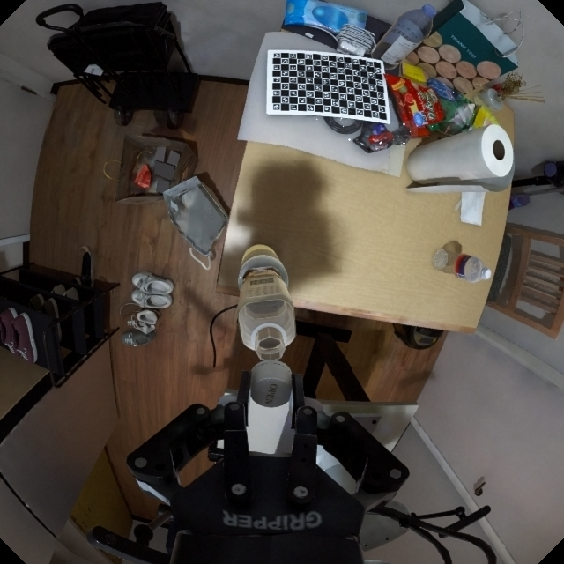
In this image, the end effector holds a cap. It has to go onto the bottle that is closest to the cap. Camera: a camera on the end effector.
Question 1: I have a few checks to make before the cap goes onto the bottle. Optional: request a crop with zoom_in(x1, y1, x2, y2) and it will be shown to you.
zoom_in(230, 310, 330, 410)
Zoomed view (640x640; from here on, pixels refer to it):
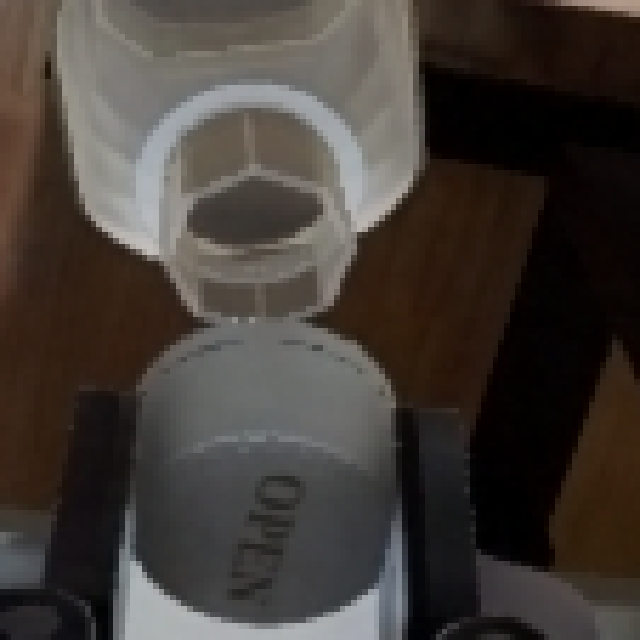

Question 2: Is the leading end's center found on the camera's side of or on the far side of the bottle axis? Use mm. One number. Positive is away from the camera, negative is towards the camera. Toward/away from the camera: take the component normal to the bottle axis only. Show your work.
Leading end at (265, 421), bottle at (257, 253)
Gap along the axis ≈ 29.7 mm
Pushed straight on, it lands at (251, 295)
Its miss has a component of 41.4 px away from the camera
Scale that way ≈ 6.49 px/mm
Offset = 41.4 / 6.49 = 6.4 mm
So: +6.4
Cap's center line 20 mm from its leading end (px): (262, 535)
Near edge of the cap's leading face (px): (252, 315)
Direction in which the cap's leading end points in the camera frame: [-0.02, -0.32, 0.95]
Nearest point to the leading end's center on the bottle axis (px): (272, 375)
